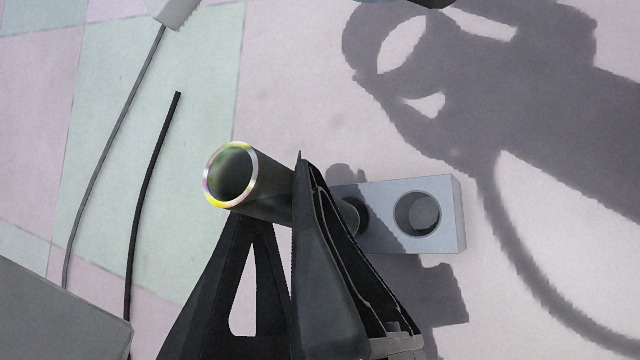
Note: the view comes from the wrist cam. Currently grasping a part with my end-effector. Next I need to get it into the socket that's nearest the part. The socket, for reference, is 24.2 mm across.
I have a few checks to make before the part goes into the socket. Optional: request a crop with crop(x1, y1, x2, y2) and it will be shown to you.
crop(250, 120, 430, 300)
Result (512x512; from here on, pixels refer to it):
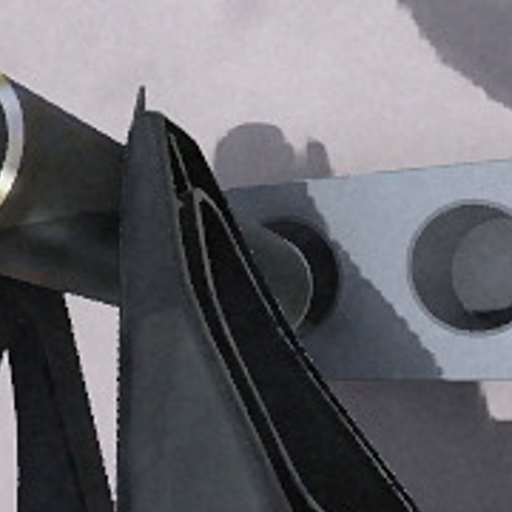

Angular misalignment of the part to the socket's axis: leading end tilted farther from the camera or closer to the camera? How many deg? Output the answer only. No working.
Farther, 2°

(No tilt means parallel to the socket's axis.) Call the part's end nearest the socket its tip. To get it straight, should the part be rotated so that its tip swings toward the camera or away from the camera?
Toward the camera

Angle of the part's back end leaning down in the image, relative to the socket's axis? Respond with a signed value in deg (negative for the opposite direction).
-8

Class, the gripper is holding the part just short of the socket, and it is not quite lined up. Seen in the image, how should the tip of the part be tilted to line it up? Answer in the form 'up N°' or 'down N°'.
up 8°

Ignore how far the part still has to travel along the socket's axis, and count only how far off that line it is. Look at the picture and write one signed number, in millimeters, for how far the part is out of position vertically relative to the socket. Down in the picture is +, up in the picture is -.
+2.5 mm

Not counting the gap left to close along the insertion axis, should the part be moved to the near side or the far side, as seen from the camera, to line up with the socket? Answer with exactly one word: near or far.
near

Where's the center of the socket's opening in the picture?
(283, 277)

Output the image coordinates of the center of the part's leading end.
(258, 289)

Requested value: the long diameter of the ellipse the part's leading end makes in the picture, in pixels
113 px

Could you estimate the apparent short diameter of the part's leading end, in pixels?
103 px

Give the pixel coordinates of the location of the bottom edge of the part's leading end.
(253, 345)

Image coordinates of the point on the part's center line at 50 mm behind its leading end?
(142, 239)

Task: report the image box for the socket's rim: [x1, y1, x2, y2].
[231, 220, 337, 336]

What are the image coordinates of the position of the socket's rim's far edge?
(231, 275)

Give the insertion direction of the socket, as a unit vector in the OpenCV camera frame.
[0.47, 0.12, 0.87]

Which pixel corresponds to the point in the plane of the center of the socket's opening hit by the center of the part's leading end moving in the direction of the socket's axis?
(271, 289)

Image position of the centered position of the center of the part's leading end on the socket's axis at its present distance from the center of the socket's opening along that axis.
(270, 277)
